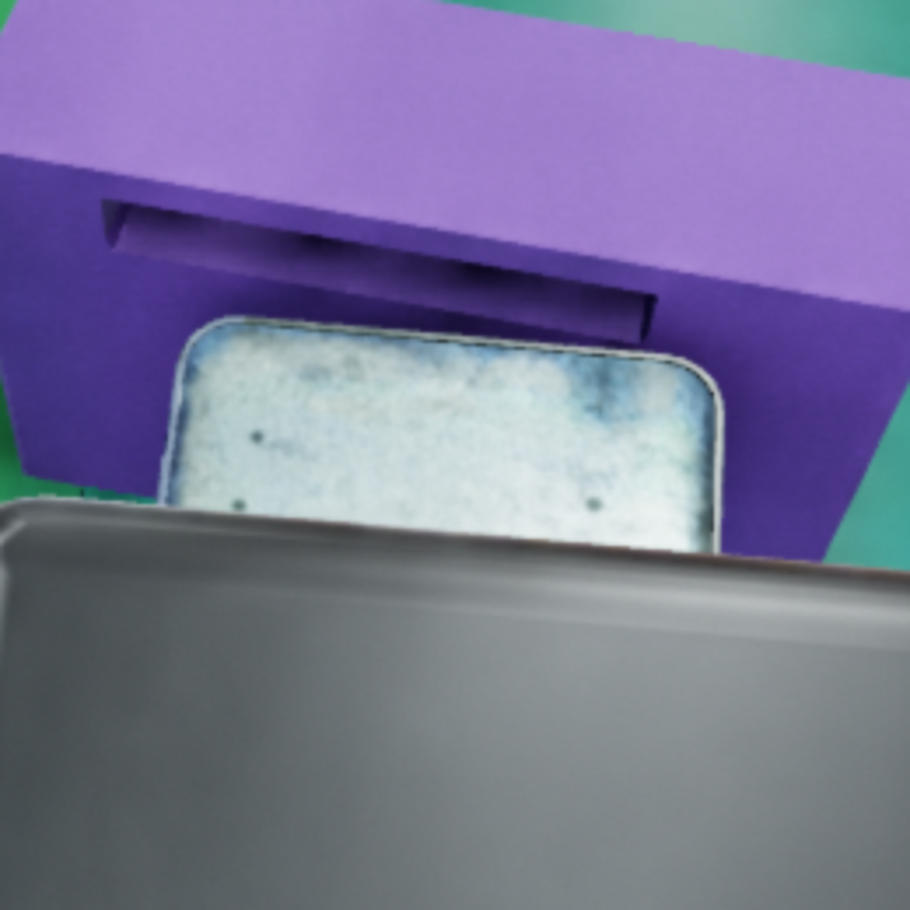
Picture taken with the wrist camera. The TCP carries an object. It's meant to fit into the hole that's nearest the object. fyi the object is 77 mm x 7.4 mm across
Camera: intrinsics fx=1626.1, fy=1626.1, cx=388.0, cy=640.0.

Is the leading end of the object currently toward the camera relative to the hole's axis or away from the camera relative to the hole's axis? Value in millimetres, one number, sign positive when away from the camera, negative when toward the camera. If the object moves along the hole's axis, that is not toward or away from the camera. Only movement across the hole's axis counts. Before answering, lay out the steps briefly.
Leading end at (453, 346), hole at (375, 272)
Gap along the axis ≈ 5.3 mm
Pushed straight in, it lands at (459, 319)
Its miss has a component of 25.5 px away from the camera
Scale that way ≈ 4.93 px/mm
Offset = 25.5 / 4.93 = 5.2 mm
Final answer: 5.2
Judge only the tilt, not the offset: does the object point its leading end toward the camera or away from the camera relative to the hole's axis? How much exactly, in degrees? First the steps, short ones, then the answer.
Leading end at (453, 346)
20 mm back along its center line: (442, 472)
If it were straight, that would be at (429, 452)
The difference has a component of 19.5 px away from the camera
At about 4.54 px/mm, that's 19.5 / 4.54 = 4.3 mm
Its rear end leans asin(4.3 / 20) = 12° that way, so its leading end points toward the camera
Final answer: Toward, 12 degrees
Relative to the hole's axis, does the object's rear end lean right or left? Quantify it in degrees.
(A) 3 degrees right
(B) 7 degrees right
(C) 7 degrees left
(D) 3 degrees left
B
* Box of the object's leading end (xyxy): [211, 312, 696, 376]
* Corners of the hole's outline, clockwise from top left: (100, 197), (659, 295), (645, 345), (107, 250)
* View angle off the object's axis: 60 degrees
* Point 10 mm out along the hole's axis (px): (361, 322)
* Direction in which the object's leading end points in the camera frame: [0.09, -0.94, 0.33]
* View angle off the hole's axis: 46 degrees
